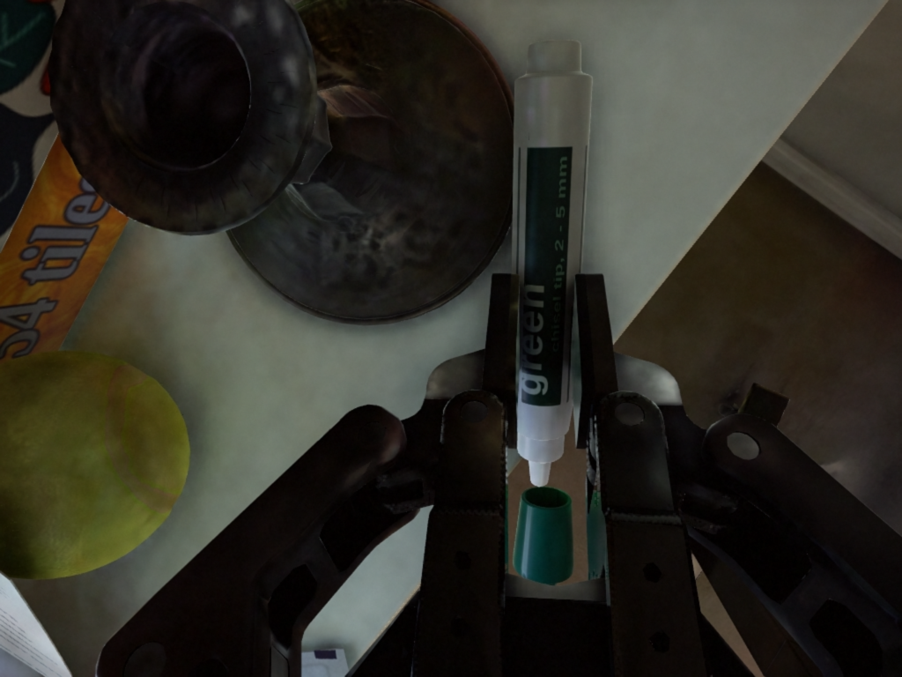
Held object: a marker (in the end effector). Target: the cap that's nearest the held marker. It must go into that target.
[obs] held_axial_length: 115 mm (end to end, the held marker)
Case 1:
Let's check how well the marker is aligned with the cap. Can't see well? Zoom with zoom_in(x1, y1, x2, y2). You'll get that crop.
zoom_in(430, 330, 640, 540)
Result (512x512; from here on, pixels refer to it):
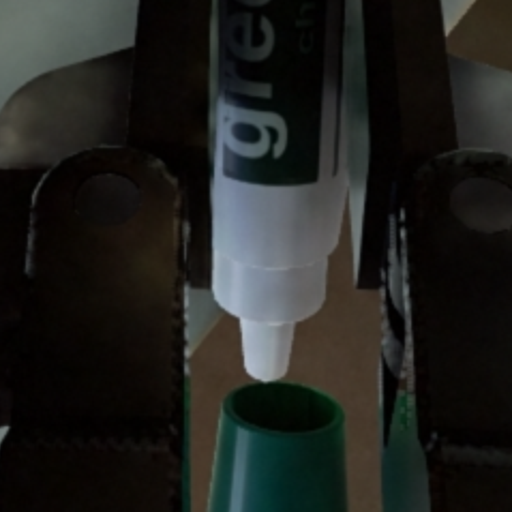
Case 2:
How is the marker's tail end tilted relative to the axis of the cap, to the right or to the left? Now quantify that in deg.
left, 1°
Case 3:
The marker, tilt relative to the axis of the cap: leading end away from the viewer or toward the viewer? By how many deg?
away, 11°
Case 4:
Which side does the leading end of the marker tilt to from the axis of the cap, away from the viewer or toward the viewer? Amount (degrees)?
away, 11°
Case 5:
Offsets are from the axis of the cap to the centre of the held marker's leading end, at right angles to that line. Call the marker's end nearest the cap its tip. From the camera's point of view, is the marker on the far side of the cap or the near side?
The near side
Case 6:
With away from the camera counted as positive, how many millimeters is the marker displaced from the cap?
-5.1 mm
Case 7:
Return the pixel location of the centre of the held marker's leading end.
(265, 382)
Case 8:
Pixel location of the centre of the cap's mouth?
(283, 406)
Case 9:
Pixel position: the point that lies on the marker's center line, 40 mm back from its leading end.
(276, 75)
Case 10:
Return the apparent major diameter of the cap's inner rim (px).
108 px
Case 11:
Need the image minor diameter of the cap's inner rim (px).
48 px
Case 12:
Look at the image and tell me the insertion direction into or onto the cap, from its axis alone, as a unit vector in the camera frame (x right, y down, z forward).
[-0.02, 0.98, 0.19]
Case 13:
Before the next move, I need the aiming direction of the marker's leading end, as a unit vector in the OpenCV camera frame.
[0.03, 0.93, 0.36]
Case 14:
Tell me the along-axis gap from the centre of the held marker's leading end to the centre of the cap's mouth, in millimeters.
5.5 mm
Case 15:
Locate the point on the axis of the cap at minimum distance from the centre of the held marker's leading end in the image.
(285, 365)
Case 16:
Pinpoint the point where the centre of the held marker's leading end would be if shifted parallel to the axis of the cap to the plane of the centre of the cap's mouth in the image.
(263, 424)
